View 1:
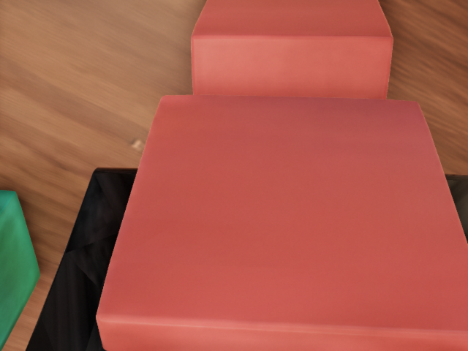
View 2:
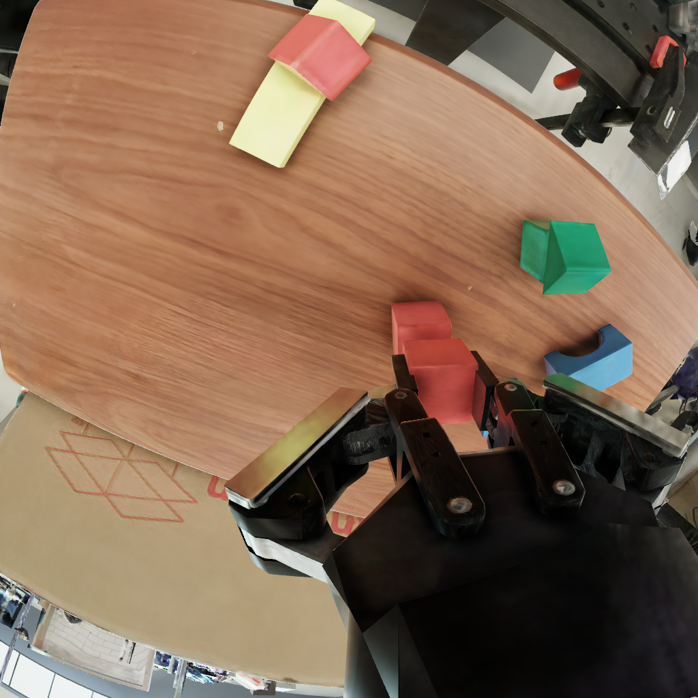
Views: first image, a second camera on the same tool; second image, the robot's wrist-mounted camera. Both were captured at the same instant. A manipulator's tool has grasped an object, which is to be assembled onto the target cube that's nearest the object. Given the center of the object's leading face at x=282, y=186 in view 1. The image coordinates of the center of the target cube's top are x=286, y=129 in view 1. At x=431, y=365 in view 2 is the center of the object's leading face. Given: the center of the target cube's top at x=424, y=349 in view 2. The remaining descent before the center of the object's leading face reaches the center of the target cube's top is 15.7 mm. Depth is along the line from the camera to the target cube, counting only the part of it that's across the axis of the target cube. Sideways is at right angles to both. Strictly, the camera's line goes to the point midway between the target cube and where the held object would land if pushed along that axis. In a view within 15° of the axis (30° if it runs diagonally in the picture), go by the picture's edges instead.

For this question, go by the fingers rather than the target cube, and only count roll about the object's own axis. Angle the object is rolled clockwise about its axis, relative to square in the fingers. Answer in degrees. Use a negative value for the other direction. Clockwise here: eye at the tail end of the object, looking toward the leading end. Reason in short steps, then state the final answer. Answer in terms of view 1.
Across its leading end, its midline runs from x=170, y=183 to x=396, y=191
Square in the fingers, that would run from x=170, y=183 to x=396, y=190
So it's rolled about 0°
Answer: 0

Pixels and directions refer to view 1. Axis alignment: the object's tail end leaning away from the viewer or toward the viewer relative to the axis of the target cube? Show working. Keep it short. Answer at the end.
If it were straight, the object would be seen about 35° from end-on
It's seen about 43° from end-on
Its tail end leans 43 - 35 = 8° away from the viewer, so its leading end points toward the viewer
Answer: away

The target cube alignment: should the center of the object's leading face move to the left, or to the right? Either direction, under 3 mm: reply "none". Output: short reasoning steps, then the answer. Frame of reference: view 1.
Leading end at x=282, y=186, target cube at x=286, y=129
Gap along the axis ≈ 15.7 mm
Pushed straight on, it lands at x=283, y=127
Its miss has a component of 3.1 px to the left
Scale that way ≈ 6.57 px/mm
Offset = 3.1 / 6.57 = 0.5 mm
Answer: none

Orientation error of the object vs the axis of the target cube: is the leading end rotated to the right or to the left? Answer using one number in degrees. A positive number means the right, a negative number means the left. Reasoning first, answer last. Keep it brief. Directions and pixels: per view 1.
Leading end at x=282, y=186
20 mm back along its center line: x=282, y=321
If it were straight, that would be at x=279, y=303
The difference has a component of 3.7 px to the right
At about 9.95 px/mm, that's 3.7 / 9.95 = 0.4 mm
Its tail end leans asin(0.4 / 20) = 1° that way, so its leading end points to the left
Answer: -1
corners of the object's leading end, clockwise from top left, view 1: x=159, y=90, x=420, y=97, x=378, y=262, x=179, y=253
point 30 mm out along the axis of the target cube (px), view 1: x=284, y=265
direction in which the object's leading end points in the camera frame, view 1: [0.06, -0.67, 0.74]
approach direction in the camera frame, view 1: [0.09, -0.56, 0.82]
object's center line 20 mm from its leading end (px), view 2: x=438, y=384
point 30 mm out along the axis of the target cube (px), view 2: x=436, y=382
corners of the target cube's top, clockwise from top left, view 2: x=397, y=326, x=452, y=322, x=448, y=370, x=398, y=374
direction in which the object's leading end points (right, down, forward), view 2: [0.03, -0.38, 0.93]
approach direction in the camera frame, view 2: [0.00, -0.50, 0.86]
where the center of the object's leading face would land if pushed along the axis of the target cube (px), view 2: x=425, y=349

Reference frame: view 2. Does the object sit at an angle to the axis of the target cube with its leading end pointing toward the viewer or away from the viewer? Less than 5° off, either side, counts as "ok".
away

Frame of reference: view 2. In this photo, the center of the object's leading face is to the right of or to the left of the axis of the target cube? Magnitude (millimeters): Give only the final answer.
0.3 mm right
